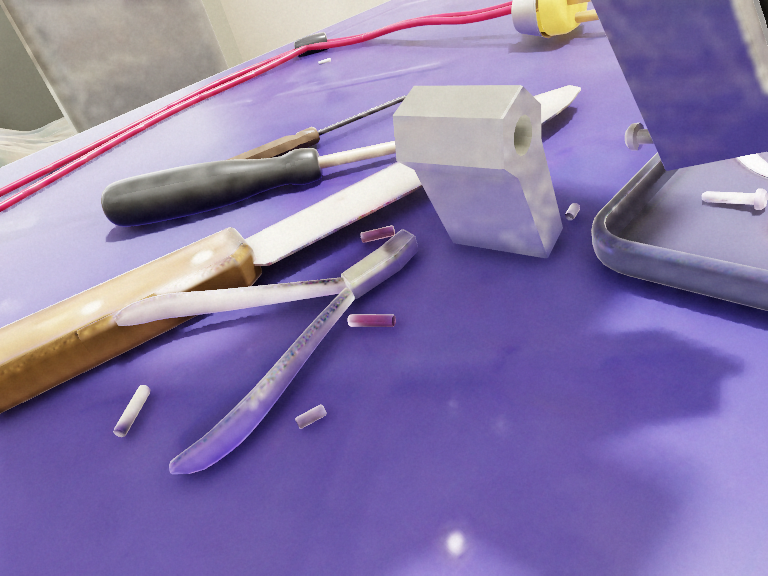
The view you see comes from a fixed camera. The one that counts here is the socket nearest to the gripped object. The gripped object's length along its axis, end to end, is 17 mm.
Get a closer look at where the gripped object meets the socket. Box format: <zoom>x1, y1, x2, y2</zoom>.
<zoom>450, 20, 700, 270</zoom>
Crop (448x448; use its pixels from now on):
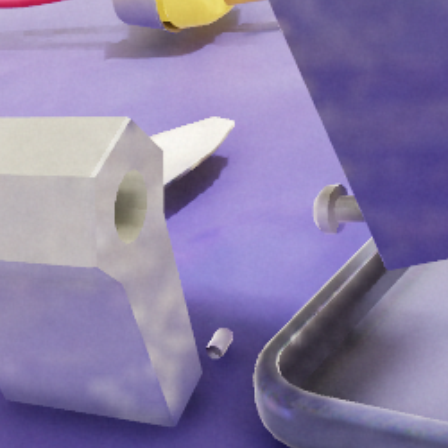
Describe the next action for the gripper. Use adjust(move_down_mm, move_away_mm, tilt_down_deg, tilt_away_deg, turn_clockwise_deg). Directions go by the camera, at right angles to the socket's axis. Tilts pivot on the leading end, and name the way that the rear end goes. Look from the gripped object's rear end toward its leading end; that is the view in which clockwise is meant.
adjust(0.6, 7.2, 3, 9, 0)
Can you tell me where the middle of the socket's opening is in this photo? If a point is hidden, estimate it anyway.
(131, 206)
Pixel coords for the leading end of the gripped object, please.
(321, 209)
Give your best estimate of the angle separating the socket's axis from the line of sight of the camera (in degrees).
64 degrees
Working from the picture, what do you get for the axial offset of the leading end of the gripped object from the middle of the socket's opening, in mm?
26 mm
